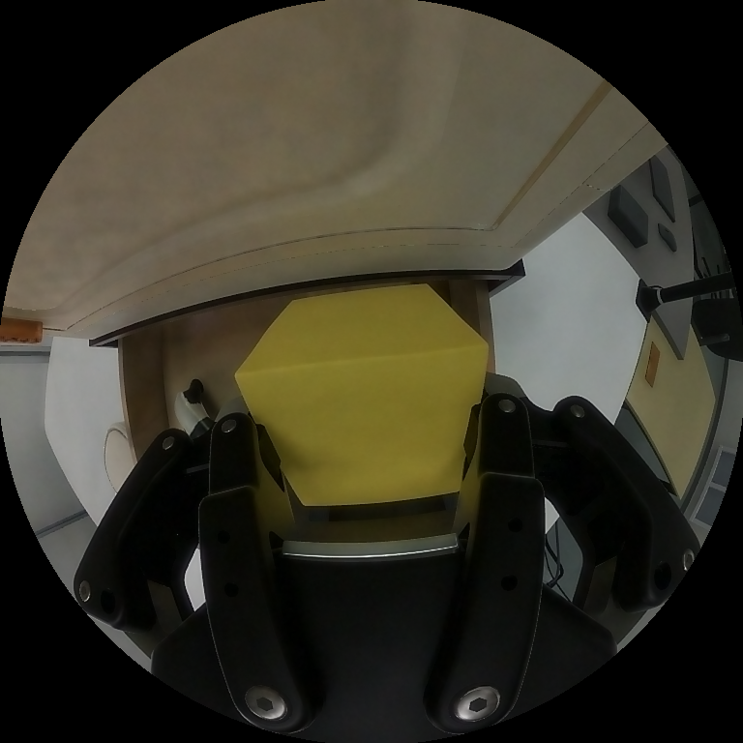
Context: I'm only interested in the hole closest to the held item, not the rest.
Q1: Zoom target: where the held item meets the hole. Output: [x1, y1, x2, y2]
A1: [220, 260, 560, 600]
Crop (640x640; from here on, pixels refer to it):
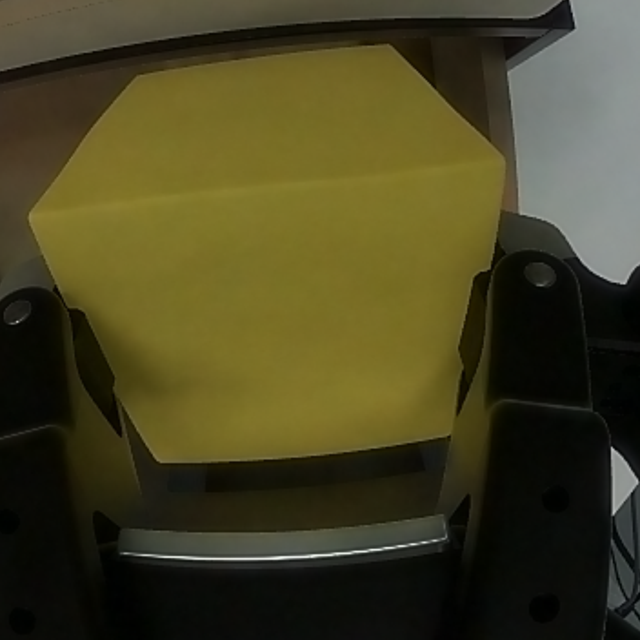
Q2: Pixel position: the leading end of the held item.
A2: (295, 347)
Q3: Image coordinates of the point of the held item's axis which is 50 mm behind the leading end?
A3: (267, 154)
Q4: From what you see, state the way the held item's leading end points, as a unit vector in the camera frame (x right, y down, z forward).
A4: [0.11, 0.84, 0.53]
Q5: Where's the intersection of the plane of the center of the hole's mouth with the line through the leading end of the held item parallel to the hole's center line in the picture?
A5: (300, 382)
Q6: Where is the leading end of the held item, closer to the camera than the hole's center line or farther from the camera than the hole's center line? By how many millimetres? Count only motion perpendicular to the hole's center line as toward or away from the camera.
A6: farther, 0.2 mm
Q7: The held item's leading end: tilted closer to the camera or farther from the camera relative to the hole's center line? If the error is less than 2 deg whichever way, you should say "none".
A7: farther
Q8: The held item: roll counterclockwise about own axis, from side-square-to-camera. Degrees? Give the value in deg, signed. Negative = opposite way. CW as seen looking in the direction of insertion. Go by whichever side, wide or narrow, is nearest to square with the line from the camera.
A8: -3
